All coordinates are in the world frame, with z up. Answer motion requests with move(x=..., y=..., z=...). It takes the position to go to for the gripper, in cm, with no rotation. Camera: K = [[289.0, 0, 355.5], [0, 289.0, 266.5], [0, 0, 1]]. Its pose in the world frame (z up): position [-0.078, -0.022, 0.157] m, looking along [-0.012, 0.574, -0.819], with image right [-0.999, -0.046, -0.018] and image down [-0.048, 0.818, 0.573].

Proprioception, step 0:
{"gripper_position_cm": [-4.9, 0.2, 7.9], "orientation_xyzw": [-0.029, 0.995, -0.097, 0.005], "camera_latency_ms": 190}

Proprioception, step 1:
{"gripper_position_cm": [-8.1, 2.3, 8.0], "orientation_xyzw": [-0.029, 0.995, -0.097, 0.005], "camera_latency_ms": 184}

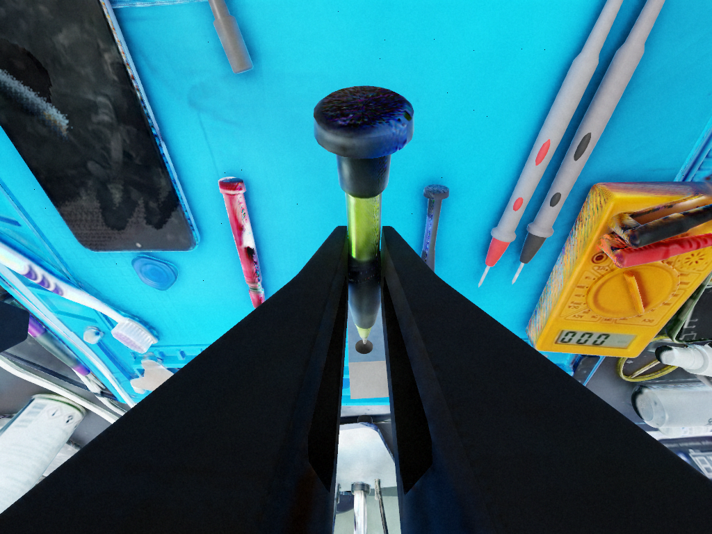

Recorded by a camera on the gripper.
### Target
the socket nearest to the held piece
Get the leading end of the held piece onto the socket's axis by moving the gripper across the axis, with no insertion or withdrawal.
move(x=-8.1, y=2.3, z=8.0)
